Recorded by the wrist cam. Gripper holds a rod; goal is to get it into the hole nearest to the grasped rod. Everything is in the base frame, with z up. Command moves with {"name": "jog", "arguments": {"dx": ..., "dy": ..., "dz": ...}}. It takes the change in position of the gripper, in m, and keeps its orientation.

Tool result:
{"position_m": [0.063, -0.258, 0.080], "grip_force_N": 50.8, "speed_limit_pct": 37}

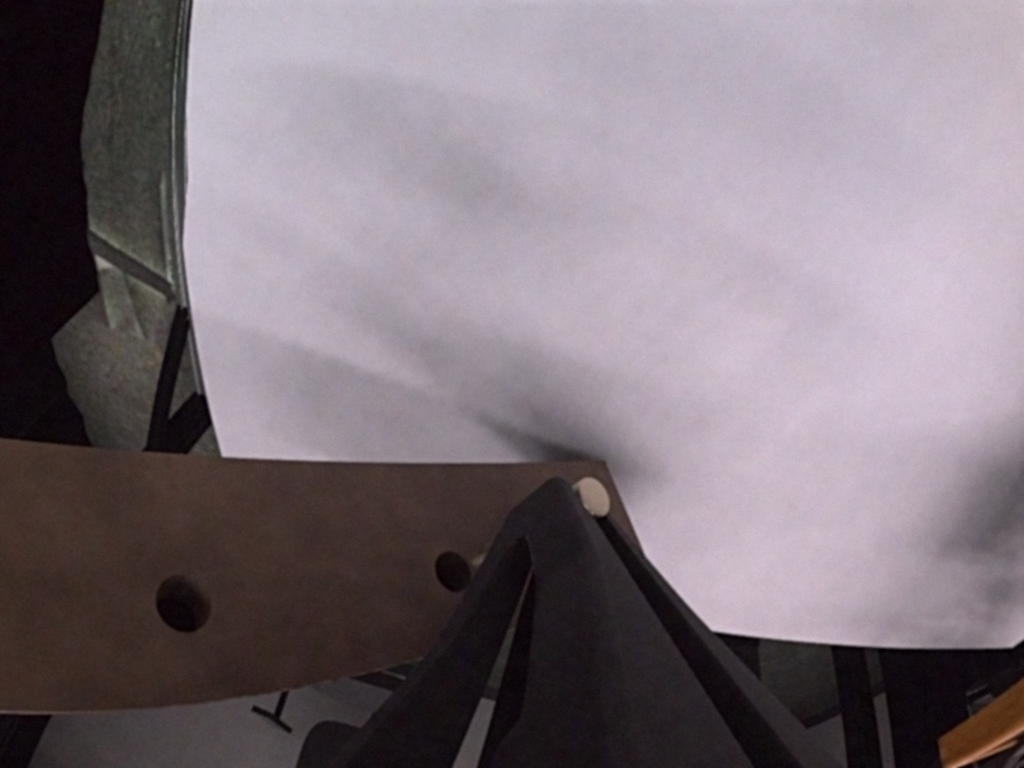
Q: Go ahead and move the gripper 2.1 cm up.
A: {"name": "jog", "arguments": {"dx": 0.000, "dy": 0.000, "dz": 0.021}}
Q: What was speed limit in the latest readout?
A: 37%
